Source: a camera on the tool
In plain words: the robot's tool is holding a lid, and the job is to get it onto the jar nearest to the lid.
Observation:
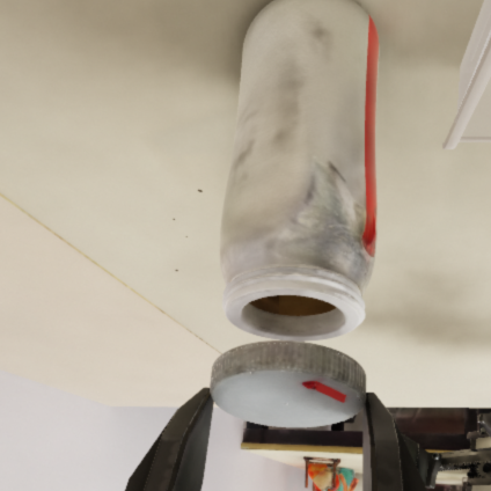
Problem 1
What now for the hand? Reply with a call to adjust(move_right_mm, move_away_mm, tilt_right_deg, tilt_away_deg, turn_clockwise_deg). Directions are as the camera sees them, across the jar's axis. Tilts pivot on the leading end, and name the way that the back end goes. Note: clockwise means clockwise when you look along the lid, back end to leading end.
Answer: adjust(-0.1, -11.4, 0, 10, 0)
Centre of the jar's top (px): (291, 319)
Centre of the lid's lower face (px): (288, 377)
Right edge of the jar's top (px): (361, 323)
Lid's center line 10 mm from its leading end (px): (286, 405)
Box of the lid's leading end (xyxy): [212, 339, 366, 405]
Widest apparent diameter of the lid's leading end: 154 px
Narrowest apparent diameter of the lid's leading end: 66 px
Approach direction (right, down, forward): [0.08, -0.96, 0.28]
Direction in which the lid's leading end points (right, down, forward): [0.08, -0.89, 0.45]
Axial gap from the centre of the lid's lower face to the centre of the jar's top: 16.2 mm
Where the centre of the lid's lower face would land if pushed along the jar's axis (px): (291, 331)
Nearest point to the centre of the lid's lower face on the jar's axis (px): (288, 367)
